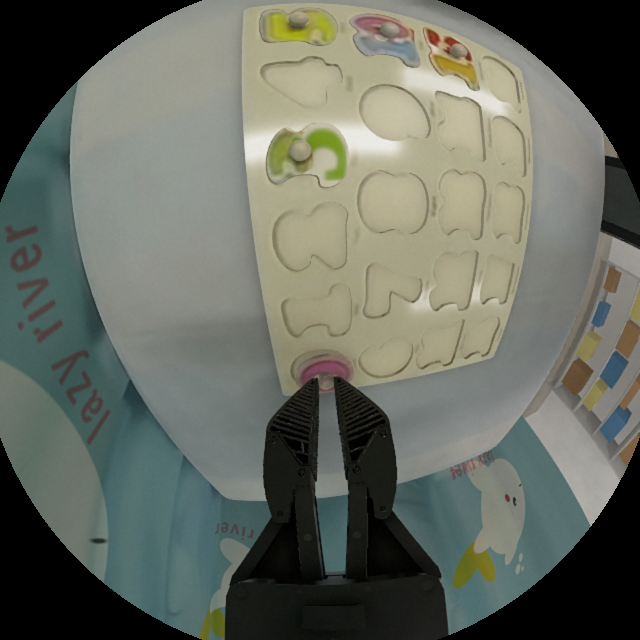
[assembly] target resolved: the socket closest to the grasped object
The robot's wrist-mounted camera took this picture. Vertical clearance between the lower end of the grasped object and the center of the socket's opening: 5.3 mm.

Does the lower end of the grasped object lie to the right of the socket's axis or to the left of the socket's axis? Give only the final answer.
right

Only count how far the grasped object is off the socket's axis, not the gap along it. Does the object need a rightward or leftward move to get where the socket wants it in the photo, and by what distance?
Leftward, 3 mm

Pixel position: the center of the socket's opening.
(319, 370)

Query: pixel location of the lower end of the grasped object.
(325, 374)

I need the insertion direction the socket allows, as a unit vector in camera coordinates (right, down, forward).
[-0.12, -0.49, 0.86]

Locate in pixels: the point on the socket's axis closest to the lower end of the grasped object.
(320, 374)

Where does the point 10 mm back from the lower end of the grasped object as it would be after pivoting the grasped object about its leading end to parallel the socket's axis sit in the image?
(327, 383)

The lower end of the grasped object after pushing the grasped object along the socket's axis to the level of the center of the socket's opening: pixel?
(324, 369)
